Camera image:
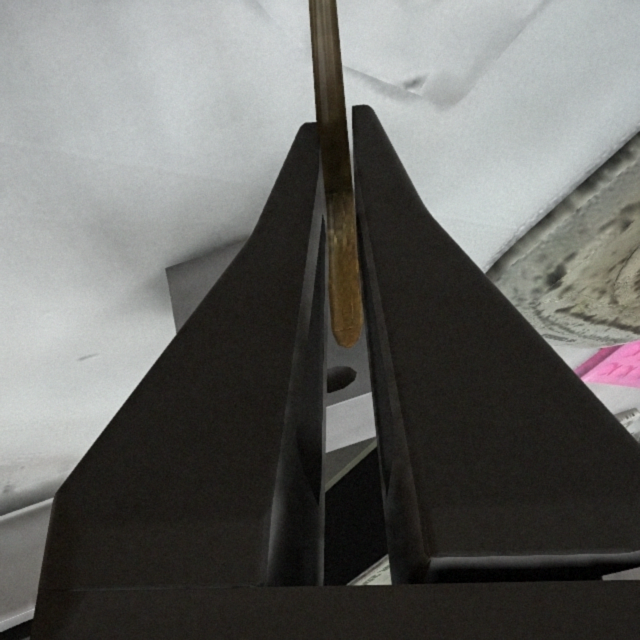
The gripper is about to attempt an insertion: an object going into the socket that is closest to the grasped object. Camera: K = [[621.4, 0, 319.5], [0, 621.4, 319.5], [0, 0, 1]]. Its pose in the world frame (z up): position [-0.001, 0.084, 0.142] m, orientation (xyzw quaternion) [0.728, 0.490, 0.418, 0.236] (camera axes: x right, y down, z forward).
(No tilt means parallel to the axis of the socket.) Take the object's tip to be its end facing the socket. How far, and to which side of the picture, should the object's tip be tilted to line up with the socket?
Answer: 5.4° to the right
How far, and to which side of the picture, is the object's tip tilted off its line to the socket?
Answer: 5.4° to the left
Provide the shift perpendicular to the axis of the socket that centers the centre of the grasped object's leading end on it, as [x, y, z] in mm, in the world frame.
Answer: [0.0, -6.5, -0.3]
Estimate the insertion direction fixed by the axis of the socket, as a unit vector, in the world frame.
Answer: [1.00, 0.00, 0.00]
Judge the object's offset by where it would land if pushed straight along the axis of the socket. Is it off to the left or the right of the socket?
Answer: right
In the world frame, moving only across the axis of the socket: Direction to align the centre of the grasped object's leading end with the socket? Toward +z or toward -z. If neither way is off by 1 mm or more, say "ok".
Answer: ok
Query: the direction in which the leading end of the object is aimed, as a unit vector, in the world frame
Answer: [1.00, -0.09, -0.03]
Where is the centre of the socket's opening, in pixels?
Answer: (333, 379)
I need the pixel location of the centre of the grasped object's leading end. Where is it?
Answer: (348, 345)
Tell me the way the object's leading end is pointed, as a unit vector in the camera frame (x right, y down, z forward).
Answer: [0.08, 0.53, 0.84]
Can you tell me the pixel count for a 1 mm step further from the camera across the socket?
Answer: 3.2
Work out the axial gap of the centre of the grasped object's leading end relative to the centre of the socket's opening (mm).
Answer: 14.5
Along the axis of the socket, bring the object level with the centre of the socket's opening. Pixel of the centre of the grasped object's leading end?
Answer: (355, 370)
